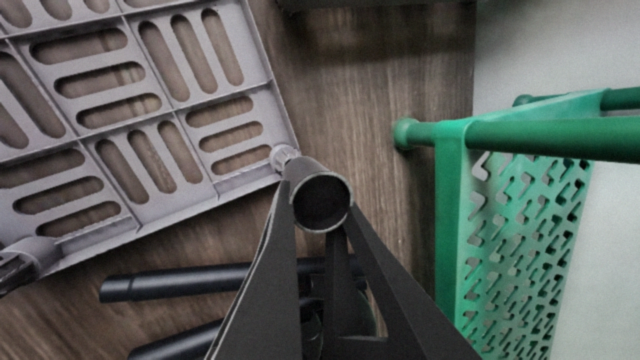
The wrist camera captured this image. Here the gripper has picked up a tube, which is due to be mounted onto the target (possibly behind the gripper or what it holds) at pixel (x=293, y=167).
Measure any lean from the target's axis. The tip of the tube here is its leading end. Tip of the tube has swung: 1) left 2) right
2
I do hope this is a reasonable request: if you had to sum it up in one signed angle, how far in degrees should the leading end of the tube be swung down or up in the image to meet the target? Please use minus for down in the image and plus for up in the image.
-6°
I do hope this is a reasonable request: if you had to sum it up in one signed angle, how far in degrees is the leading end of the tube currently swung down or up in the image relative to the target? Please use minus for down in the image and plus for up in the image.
+6°
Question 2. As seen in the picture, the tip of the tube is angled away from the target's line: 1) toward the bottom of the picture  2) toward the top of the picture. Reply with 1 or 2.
2
